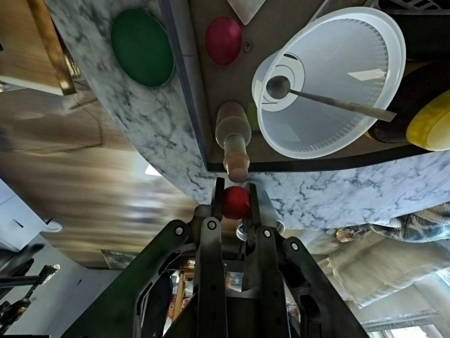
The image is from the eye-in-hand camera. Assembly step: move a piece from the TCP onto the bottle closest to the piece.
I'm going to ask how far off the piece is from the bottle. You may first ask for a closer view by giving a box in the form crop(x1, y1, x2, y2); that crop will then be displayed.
crop(180, 130, 280, 230)
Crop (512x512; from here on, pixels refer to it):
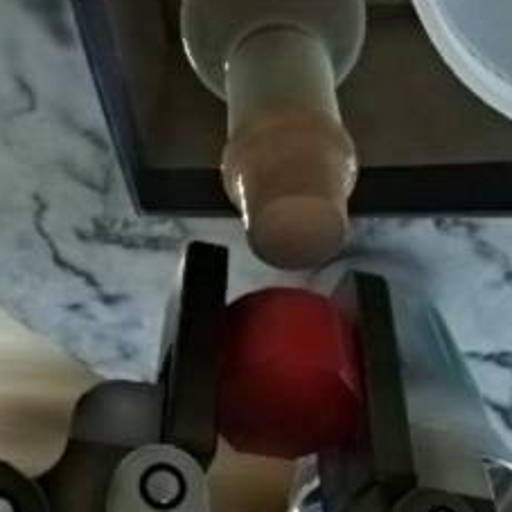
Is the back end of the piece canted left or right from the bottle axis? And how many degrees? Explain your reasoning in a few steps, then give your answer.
Leading end at (279, 339)
10 mm back along its center line: (283, 387)
If it were straight, that would be at (283, 388)
The difference has a component of 0.0 px right
At about 6.47 px/mm, that's 0.0 / 6.47 = 0.0 mm
Its back end leans asin(0.0 / 10) = 0° that way
Final answer: 0 degrees
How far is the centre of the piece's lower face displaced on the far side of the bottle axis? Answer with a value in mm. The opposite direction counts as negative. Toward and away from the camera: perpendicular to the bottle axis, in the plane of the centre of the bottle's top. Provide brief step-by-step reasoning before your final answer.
Leading end at (279, 339), bottle at (296, 234)
Gap along the axis ≈ 15.6 mm
Pushed straight on, it lands at (275, 274)
Its miss has a component of 37.7 px to the far side
Scale that way ≈ 4.15 px/mm
Offset = 37.7 / 4.15 = 9.1 mm
Final answer: 9.1
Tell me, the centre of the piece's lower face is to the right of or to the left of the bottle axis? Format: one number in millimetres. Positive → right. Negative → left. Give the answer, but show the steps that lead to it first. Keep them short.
Leading end at (279, 339), bottle at (296, 234)
Gap along the axis ≈ 15.6 mm
Pushed straight on, it lands at (275, 274)
Its miss has a component of 25.0 px left
Scale that way ≈ 5.61 px/mm
Offset = 25.0 / 5.61 = 4.5 mm
Final answer: -4.5
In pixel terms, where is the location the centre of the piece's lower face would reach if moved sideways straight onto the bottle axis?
(303, 298)
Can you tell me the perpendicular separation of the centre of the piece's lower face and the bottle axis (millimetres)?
10.1 mm
